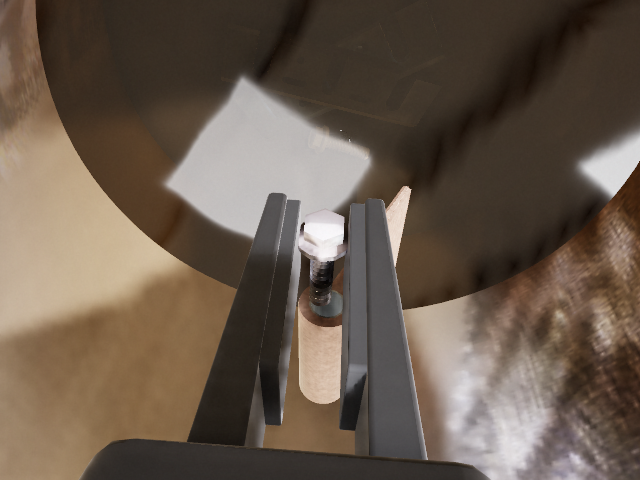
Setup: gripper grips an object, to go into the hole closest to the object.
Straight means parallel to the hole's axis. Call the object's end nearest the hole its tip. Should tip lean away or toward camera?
toward
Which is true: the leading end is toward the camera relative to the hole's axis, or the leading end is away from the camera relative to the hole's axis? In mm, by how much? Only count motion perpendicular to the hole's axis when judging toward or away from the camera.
Toward, 1 mm
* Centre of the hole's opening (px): (327, 303)
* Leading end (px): (320, 299)
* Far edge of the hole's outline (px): (328, 290)
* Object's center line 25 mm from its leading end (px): (323, 232)
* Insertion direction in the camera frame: [-0.03, 0.71, 0.70]
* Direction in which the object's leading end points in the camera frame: [-0.03, 0.68, 0.73]
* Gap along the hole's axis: 2 mm
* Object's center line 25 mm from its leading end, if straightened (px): (323, 228)
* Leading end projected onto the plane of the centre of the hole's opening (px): (319, 304)
